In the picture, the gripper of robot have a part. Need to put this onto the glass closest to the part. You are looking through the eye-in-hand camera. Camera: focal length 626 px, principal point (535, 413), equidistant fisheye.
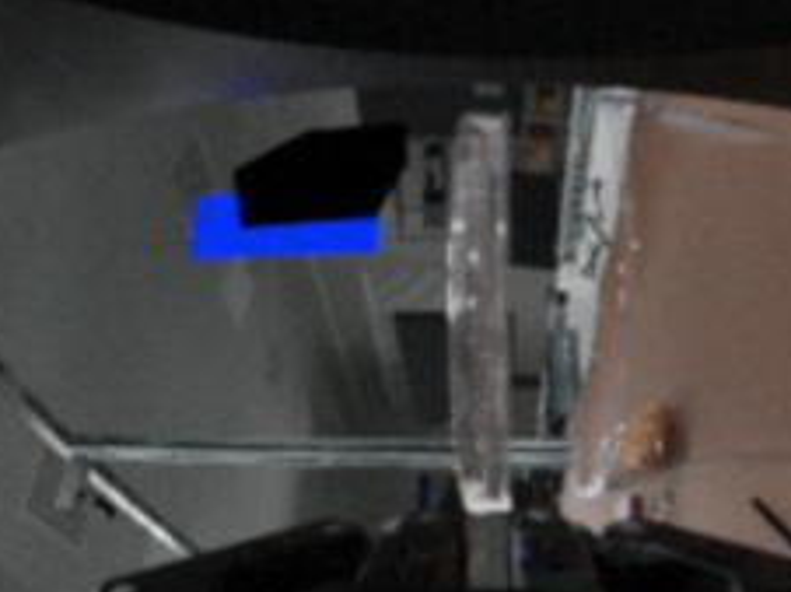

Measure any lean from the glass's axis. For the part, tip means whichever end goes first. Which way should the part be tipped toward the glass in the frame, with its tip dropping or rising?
dropping
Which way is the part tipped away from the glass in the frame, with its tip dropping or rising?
rising
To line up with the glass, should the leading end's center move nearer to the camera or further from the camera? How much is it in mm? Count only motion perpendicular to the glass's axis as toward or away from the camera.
Unclear from this view: probably between 28.0 mm nearer and 1.0 mm nearer. I'd look again from closer, or from another side.
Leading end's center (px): (511, 310)
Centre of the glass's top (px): (580, 292)
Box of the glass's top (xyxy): [560, 89, 619, 499]
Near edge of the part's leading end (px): (512, 315)
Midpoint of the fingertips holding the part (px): (494, 518)
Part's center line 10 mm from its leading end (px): (471, 311)
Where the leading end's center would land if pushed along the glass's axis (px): (575, 312)
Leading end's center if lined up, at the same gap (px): (512, 291)
